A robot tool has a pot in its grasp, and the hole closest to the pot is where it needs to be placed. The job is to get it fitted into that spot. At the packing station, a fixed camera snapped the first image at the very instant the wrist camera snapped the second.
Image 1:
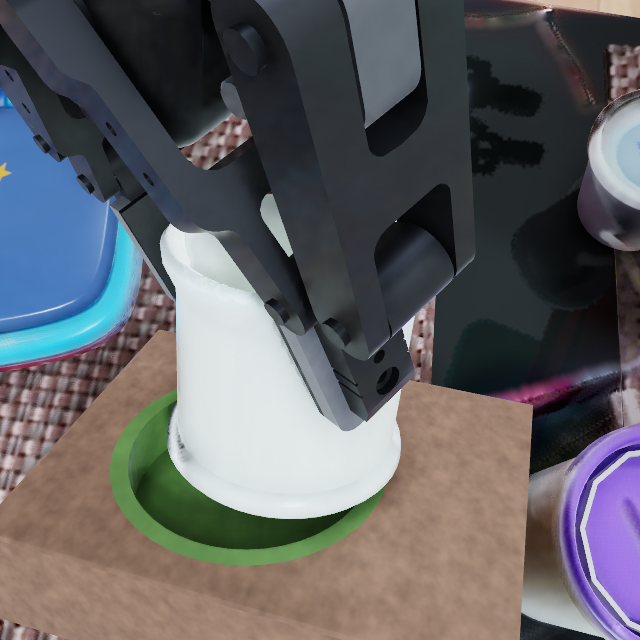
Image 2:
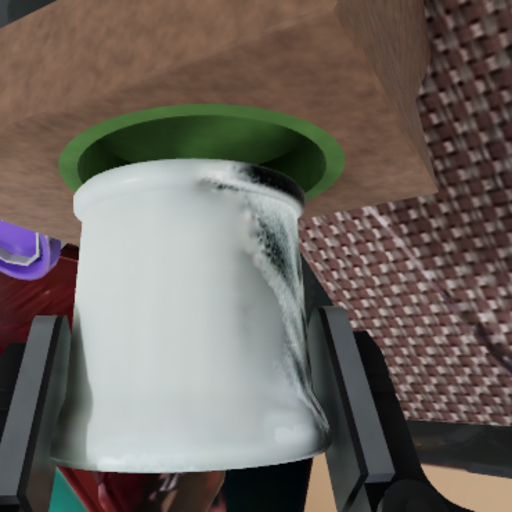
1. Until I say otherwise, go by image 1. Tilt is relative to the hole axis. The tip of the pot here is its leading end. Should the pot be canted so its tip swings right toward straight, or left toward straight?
Right
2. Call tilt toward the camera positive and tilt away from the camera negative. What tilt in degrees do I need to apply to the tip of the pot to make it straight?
-2.4°
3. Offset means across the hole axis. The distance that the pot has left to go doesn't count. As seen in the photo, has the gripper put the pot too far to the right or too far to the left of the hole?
It has put it too far to the right.
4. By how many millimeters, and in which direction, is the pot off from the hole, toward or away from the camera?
3.1 mm away from the camera
